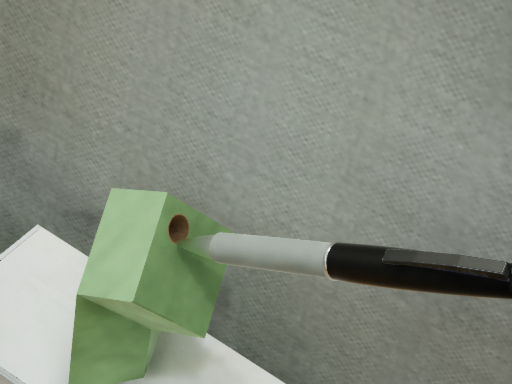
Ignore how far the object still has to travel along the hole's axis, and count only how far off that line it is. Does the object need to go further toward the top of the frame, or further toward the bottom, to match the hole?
Further toward the top
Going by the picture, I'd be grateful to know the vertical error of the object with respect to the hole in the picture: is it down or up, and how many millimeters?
Down, 4.9 mm
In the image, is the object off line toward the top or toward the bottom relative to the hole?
Toward the bottom
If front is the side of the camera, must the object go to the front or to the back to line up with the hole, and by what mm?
To the back, 2.0 mm.
